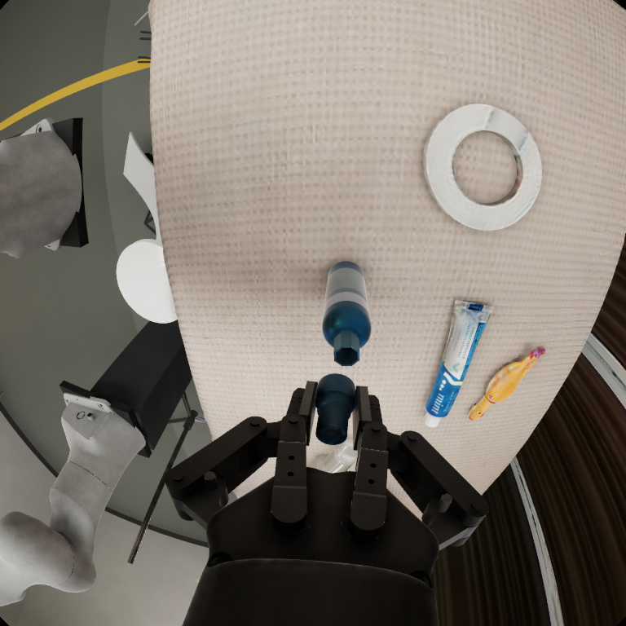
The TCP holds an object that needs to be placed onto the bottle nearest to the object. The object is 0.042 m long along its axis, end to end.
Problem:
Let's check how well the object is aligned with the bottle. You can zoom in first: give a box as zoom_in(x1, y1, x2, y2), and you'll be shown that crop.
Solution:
zoom_in(250, 320, 390, 460)
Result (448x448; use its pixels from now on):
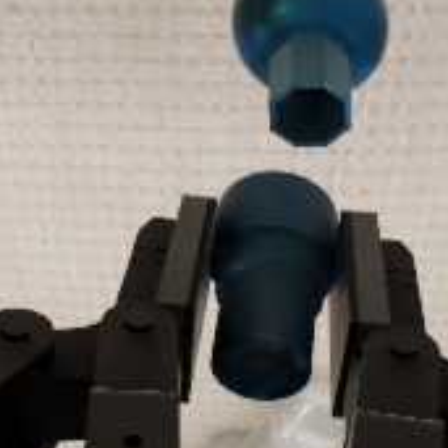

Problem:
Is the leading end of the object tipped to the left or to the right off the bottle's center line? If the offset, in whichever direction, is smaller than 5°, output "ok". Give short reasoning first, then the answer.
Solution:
Leading end at (278, 215)
30 mm back along its center line: (270, 325)
If it were straight, that would be at (273, 331)
The difference has a component of 2.7 px to the left
At about 5.6 px/mm, that's 2.7 / 5.6 = 0.5 mm
Its rear end leans asin(0.5 / 30) = 1° that way, so its leading end points to the right
Answer: ok

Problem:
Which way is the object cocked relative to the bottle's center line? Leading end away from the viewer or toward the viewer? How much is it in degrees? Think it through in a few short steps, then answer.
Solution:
If it were straight, the object would be seen about 45° from end-on
It's seen about 42° from end-on
Its rear end leans 45 - 42 = 3° toward the viewer, so its leading end points away from the viewer
Answer: away, 3°

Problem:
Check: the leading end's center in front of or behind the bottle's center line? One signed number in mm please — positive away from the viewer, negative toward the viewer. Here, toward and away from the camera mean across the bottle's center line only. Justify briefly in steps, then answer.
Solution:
Leading end at (278, 215), bottle at (310, 115)
Gap along the axis ≈ 21.6 mm
Pushed straight on, it lands at (280, 146)
Its miss has a component of 30.7 px away from the viewer
Scale that way ≈ 3.54 px/mm
Offset = 30.7 / 3.54 = 8.7 mm
Answer: 8.7

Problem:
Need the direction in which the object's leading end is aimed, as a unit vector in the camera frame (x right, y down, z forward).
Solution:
[0.11, -0.46, 0.88]

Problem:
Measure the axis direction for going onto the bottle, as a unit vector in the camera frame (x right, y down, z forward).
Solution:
[0.09, -0.51, 0.86]

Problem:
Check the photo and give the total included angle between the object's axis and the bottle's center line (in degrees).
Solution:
3°
